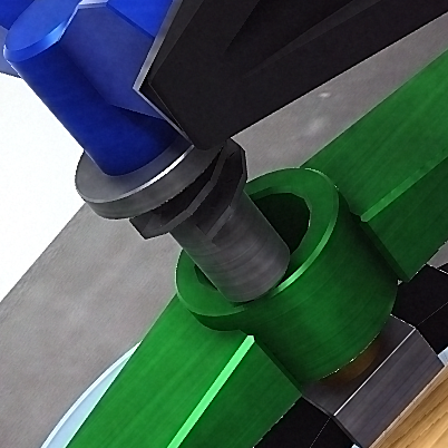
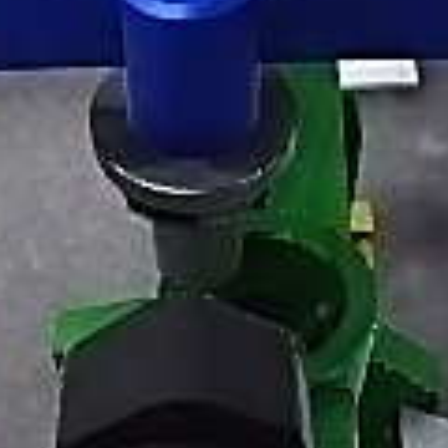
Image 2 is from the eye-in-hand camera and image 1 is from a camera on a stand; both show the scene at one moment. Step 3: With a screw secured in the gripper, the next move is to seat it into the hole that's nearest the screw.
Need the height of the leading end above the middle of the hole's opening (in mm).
0.7
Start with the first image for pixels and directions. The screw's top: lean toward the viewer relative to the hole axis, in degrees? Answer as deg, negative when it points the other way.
-0.3
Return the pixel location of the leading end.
(260, 277)
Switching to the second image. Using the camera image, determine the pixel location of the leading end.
(198, 259)
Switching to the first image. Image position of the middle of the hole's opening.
(252, 237)
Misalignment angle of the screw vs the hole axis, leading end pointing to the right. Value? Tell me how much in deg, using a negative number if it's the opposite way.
-0.9
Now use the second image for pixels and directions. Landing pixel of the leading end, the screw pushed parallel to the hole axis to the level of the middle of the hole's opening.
(198, 261)
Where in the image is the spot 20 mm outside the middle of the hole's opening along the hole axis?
(273, 202)
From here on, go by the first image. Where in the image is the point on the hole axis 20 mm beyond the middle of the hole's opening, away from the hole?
(179, 151)
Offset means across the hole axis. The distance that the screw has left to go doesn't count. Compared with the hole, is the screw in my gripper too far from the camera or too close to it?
It's too close to the camera.
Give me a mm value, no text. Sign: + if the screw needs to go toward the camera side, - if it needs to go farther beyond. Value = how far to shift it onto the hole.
-10.5
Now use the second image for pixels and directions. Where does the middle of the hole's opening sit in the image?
(268, 294)
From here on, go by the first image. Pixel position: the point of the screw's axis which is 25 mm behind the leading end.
(166, 162)
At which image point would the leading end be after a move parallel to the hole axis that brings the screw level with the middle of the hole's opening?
(262, 279)
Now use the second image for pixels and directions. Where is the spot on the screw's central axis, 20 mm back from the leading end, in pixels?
(195, 167)
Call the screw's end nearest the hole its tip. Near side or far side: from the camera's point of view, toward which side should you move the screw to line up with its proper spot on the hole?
Near side
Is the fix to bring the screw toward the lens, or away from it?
Toward the lens, 5.3 mm.
